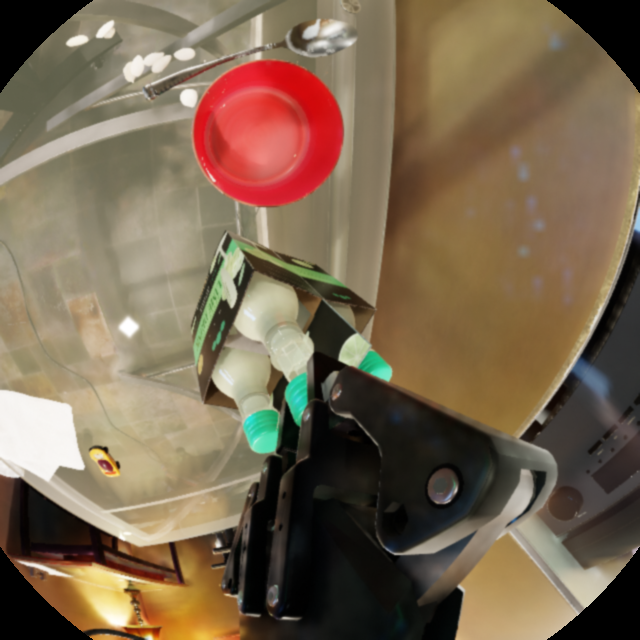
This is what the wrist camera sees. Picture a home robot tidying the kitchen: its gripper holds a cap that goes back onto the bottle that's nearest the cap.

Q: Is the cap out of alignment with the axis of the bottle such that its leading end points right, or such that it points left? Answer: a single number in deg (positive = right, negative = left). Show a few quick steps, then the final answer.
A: Leading end at (308, 386)
10 mm back along its center line: (316, 402)
If it were straight, that would be at (317, 400)
The difference has a component of 2.2 px left
At about 2.1 px/mm, that's 2.2 / 2.1 = 1.0 mm
Its rear end leans asin(1.0 / 10) = 6° that way, so its leading end points right
Answer: 6
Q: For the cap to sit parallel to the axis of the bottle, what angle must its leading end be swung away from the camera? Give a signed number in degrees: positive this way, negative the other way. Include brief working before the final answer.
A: If it were straight, the cap would be seen about 53° from end-on
It's seen about 55° from end-on
Its rear end leans 55 - 53 = 2° away from the camera, so its leading end points toward the camera
Answer: 2
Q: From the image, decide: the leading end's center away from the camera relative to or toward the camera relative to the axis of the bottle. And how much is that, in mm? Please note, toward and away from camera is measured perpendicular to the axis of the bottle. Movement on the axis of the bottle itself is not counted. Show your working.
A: Leading end at (308, 386), bottle at (304, 372)
Gap along the axis ≈ 6.8 mm
Pushed straight on, it lands at (303, 377)
Its miss has a component of 3.9 px away from the camera
Scale that way ≈ 1.25 px/mm
Offset = 3.9 / 1.25 = 3.1 mm
Answer: Away, 3.1 mm
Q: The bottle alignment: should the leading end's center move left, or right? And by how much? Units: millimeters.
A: Right, 2.2 mm
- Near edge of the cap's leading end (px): (299, 373)
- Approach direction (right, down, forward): [-0.45, -0.51, 0.73]
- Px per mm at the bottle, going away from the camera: 1.3
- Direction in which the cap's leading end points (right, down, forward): [-0.37, -0.58, 0.73]
